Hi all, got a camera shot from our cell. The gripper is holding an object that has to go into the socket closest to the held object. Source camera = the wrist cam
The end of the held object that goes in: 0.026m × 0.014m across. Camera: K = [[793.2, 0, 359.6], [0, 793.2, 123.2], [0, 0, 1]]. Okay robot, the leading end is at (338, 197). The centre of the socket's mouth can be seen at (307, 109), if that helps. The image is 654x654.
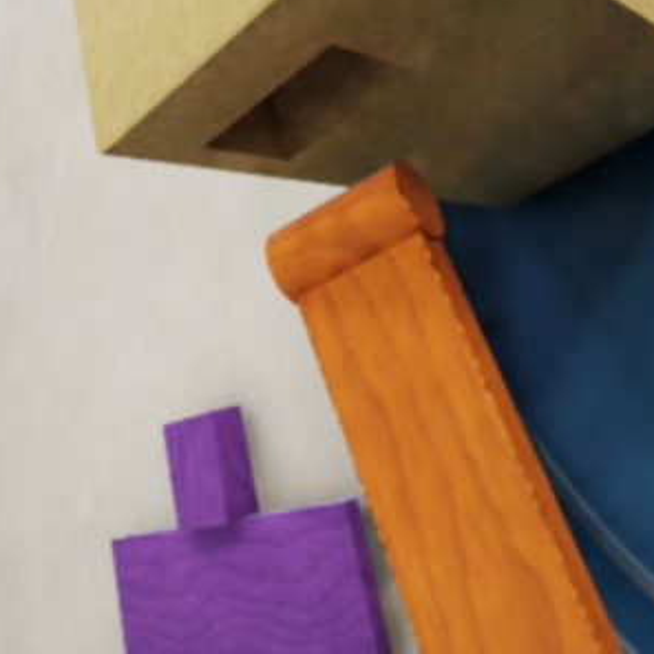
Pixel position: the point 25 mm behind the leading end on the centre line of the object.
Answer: (396, 341)
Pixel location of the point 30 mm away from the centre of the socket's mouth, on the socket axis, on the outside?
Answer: (359, 281)
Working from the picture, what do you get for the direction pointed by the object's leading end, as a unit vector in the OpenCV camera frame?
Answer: [-0.36, -0.85, 0.38]
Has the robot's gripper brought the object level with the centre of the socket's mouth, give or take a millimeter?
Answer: no
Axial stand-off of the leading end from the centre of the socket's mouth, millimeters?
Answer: 13.5 mm
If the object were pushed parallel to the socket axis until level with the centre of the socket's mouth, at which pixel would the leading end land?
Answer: (317, 127)
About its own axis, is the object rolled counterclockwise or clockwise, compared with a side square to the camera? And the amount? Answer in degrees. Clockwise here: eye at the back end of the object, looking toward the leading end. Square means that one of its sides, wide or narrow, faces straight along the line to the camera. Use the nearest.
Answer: 24° counterclockwise
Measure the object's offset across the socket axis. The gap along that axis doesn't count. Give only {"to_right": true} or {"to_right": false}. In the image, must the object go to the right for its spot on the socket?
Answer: {"to_right": false}
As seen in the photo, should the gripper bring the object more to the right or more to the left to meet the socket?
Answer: It should bring it more to the left.
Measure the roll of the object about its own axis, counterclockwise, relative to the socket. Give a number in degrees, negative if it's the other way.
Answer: -13
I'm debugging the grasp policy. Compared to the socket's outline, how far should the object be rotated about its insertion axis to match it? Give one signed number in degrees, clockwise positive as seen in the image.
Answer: -13°
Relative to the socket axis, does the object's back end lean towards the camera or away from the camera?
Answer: away
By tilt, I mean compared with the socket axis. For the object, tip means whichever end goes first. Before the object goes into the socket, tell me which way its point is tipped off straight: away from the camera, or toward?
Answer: Toward
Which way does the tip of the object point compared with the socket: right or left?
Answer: Left
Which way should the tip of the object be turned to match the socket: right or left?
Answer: Right
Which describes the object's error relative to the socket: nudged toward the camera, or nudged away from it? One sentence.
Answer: It's nudged away from the camera.
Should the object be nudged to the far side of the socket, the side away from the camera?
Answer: No
